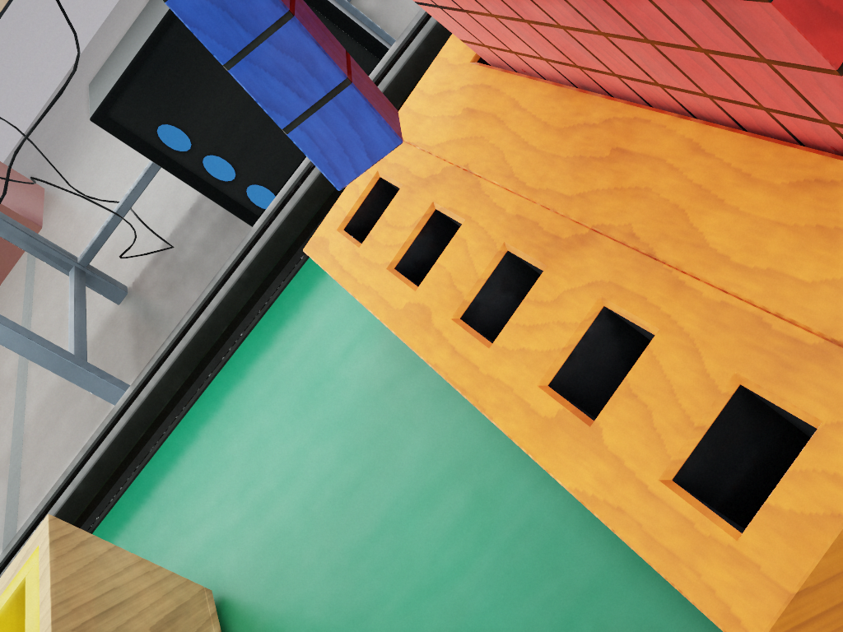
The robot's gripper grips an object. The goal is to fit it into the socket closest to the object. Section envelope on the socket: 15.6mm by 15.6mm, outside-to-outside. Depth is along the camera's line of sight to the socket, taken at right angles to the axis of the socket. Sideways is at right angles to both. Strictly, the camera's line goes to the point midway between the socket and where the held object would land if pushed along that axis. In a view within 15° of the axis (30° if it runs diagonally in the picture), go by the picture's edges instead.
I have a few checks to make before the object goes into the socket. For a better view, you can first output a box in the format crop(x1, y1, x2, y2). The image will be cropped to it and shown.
crop(140, 0, 610, 470)
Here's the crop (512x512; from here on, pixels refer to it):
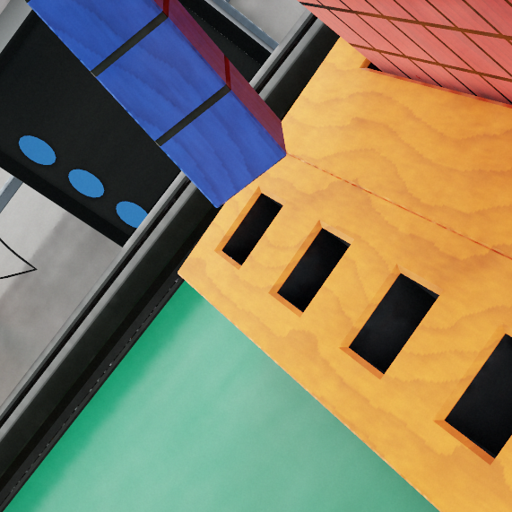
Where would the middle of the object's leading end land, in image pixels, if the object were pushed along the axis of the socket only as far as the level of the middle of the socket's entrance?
(396, 272)
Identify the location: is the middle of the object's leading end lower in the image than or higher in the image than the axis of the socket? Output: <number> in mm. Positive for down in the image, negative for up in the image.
-7.1
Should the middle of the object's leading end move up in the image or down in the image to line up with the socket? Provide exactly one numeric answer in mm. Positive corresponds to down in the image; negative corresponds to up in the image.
7.1
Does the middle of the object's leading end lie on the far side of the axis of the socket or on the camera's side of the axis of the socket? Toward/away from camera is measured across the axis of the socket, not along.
Far side
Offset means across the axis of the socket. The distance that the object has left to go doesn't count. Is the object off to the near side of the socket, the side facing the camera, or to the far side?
far
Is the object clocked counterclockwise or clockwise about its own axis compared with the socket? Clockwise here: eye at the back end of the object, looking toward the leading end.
Clockwise
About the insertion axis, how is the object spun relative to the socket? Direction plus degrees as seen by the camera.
CW 21°
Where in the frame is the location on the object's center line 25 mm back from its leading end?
(144, 45)
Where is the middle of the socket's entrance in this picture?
(389, 319)
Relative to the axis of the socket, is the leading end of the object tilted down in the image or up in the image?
Down
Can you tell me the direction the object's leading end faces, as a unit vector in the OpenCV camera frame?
[0.61, 0.65, 0.45]
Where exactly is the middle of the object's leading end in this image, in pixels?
(250, 164)
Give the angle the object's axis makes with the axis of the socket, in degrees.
12°
